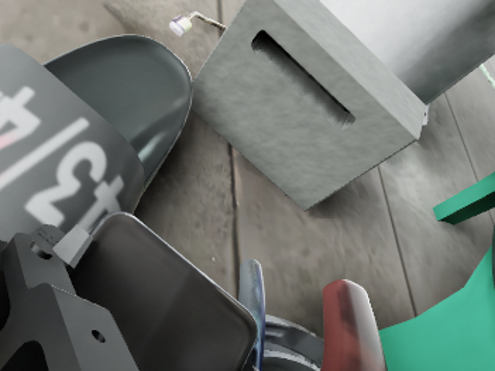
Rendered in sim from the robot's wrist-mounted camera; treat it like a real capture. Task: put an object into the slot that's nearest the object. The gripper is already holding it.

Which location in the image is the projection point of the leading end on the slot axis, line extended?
(183,262)
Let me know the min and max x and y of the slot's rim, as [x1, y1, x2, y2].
[252, 29, 352, 130]
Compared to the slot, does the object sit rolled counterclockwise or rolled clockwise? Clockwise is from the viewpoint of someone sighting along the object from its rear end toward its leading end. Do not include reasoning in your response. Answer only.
clockwise
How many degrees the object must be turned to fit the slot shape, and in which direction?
4° counterclockwise
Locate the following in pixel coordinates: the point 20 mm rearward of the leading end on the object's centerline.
(162,310)
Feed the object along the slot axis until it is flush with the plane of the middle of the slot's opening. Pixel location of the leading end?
(307,83)
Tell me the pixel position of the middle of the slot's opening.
(302,82)
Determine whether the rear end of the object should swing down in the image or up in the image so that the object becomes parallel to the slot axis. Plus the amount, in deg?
10° up
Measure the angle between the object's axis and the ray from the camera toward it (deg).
65
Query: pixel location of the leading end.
(190,266)
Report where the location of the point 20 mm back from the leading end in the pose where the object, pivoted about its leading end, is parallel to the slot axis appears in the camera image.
(164,307)
